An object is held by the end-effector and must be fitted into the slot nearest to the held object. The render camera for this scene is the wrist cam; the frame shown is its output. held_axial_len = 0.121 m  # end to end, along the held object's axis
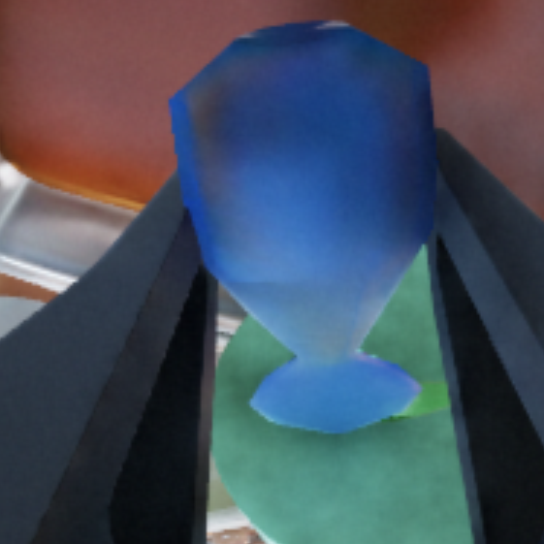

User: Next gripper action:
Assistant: Move the object 11.0 mm right and 5.3 mm away from the camera. Then guide it straight in.
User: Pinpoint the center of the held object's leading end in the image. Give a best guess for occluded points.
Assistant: (340, 426)
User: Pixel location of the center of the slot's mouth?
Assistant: (390, 403)
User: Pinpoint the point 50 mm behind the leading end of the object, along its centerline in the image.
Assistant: (329, 341)
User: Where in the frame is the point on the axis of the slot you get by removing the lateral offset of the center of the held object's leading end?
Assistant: (390, 401)
